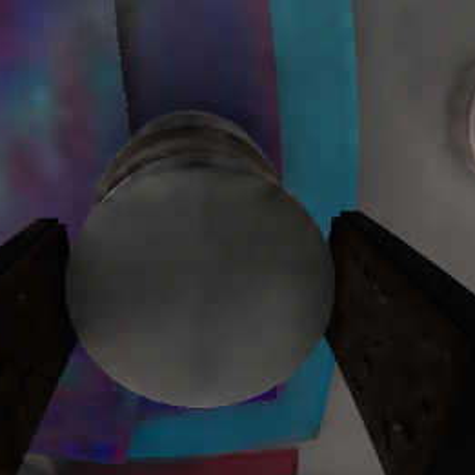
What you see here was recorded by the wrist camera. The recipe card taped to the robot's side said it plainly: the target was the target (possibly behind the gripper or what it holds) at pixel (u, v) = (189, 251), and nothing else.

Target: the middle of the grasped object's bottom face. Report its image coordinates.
(200, 271)
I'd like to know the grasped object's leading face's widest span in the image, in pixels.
231 px
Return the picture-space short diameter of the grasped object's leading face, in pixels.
213 px
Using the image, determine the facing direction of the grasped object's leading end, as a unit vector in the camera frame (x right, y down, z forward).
[0.05, -0.31, 0.95]
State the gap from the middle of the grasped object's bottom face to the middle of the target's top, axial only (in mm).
4.9 mm
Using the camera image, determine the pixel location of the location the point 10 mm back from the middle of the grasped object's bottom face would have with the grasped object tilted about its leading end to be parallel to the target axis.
(200, 295)
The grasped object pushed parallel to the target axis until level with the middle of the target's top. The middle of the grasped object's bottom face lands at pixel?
(199, 260)
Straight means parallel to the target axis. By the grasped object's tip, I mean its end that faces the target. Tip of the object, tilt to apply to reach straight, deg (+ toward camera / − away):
4.4°
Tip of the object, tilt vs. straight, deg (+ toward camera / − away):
-4.4°
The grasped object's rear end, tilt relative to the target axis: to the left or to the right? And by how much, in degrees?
left, 0.6°
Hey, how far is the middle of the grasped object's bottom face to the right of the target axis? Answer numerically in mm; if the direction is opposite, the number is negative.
2.2
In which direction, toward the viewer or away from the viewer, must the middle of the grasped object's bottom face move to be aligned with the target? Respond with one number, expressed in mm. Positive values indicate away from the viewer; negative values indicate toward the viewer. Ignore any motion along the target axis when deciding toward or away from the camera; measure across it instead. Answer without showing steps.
-2.2
